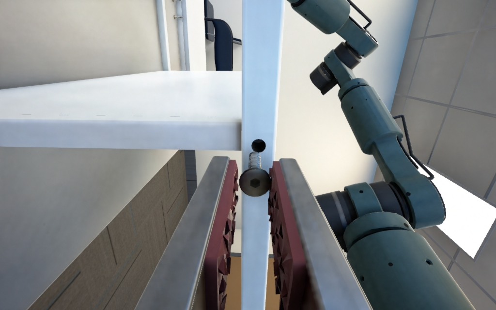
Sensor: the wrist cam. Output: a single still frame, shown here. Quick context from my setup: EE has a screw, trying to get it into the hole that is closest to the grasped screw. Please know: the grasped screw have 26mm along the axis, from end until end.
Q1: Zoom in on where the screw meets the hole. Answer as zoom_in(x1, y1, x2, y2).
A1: zoom_in(200, 110, 300, 210)
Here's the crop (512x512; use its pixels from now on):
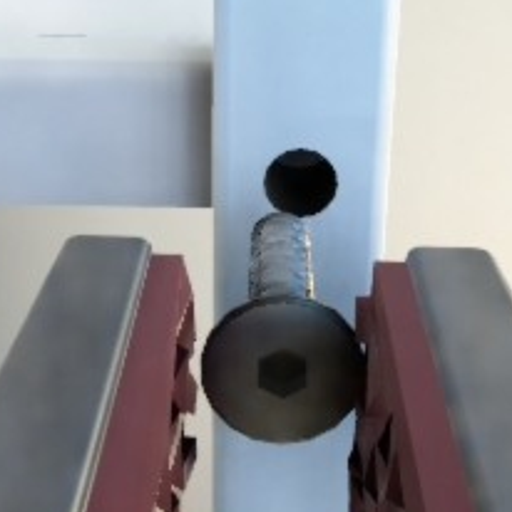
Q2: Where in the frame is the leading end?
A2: [279, 236]
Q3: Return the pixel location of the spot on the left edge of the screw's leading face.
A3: [251, 236]
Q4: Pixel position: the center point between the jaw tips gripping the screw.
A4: [273, 369]
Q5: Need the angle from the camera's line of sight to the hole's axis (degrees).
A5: 21°
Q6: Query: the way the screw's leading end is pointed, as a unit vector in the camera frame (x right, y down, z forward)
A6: [0.02, -0.33, 0.94]
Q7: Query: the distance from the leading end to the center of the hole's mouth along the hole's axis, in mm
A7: 5 mm
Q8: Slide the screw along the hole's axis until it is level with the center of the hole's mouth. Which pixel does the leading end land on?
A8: [280, 214]
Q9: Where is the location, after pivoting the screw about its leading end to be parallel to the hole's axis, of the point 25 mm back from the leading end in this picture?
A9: [277, 392]
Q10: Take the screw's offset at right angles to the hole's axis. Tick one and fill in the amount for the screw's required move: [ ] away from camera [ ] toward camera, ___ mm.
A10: Toward camera, 3 mm
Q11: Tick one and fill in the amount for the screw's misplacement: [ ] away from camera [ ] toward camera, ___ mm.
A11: Away from camera, 3 mm
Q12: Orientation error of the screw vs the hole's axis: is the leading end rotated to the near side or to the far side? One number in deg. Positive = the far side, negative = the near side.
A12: 4
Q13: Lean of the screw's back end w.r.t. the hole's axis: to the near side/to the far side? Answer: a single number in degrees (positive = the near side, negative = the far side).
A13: 4
